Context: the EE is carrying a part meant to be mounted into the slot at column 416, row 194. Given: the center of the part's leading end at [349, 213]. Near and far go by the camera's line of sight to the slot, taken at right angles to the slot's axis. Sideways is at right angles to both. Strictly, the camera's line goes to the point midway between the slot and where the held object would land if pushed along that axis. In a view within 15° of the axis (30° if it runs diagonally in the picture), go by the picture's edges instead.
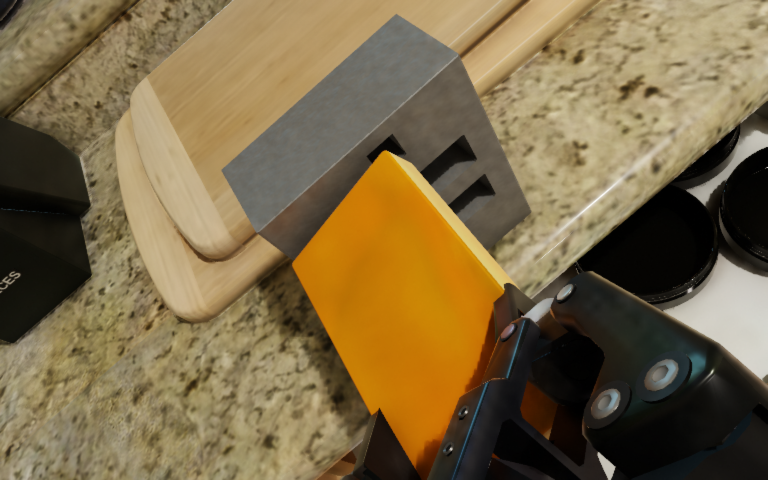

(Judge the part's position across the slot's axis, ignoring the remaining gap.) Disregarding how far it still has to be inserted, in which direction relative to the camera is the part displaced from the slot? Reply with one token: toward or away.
toward
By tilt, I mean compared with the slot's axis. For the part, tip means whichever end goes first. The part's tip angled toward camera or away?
toward
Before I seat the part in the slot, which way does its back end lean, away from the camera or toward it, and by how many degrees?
Away from the camera, by 7 degrees.
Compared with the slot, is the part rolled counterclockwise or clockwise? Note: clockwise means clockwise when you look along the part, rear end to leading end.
Counterclockwise
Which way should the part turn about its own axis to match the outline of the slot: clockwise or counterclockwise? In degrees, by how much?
Clockwise, 18°
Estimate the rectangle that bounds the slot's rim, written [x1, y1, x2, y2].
[352, 134, 477, 251]
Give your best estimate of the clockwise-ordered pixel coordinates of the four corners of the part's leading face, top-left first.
[383, 147], [411, 162], [320, 268], [289, 262]
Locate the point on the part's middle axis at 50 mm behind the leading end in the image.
[409, 300]
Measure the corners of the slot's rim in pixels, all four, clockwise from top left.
[352, 231], [463, 134], [477, 159], [373, 251]
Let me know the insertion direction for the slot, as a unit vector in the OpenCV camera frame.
[-0.48, -0.59, 0.64]
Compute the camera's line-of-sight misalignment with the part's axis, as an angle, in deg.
52°
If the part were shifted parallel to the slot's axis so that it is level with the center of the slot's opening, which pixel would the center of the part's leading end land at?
[342, 203]
